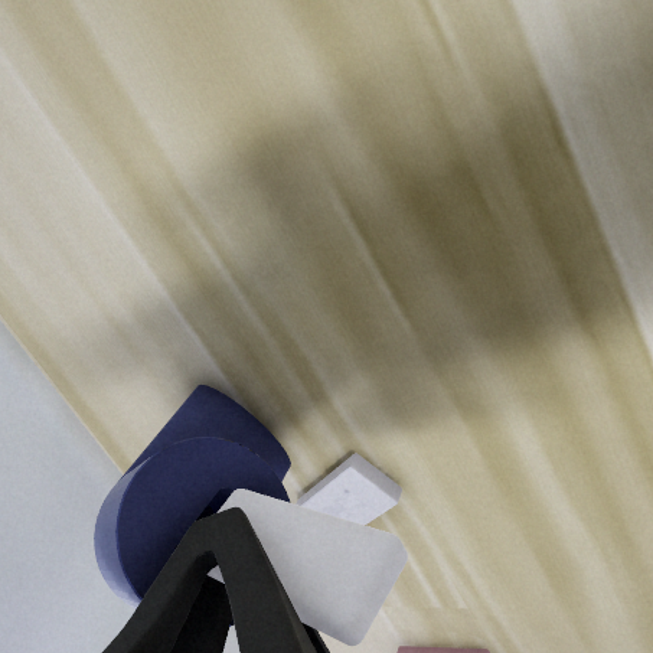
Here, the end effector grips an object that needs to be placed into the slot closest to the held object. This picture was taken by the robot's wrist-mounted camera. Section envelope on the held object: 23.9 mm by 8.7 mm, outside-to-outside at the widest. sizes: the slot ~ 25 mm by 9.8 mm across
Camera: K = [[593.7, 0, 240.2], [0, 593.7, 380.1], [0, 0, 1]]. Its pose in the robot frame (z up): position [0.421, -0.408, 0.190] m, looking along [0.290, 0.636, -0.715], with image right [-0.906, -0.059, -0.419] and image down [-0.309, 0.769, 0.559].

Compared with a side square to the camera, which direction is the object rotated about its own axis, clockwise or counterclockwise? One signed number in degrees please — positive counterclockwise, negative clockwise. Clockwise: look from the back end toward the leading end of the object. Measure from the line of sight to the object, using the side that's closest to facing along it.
-23
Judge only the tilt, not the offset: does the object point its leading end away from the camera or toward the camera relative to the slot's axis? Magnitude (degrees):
20 deg toward
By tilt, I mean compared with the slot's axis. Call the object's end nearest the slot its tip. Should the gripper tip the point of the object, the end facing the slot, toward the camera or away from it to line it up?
Away from it
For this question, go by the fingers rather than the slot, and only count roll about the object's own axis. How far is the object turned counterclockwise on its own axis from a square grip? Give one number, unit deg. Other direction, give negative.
-1
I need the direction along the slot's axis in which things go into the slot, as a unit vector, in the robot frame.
[0.49, 0.80, -0.34]
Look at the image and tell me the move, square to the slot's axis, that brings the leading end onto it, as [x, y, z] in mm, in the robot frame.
[-0.4, 0.2, 0.0]
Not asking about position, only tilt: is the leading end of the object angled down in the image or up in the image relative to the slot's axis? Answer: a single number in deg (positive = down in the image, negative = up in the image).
-20
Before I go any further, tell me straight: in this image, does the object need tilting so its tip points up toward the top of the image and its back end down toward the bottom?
No
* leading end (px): (217, 527)
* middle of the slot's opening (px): (211, 529)
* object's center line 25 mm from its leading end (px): (283, 553)
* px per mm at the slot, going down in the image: 3.7
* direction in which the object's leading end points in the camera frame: [-0.66, -0.06, 0.75]
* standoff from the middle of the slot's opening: 6.3 mm
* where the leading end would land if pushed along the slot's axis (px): (209, 528)
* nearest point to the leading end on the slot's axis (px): (218, 528)
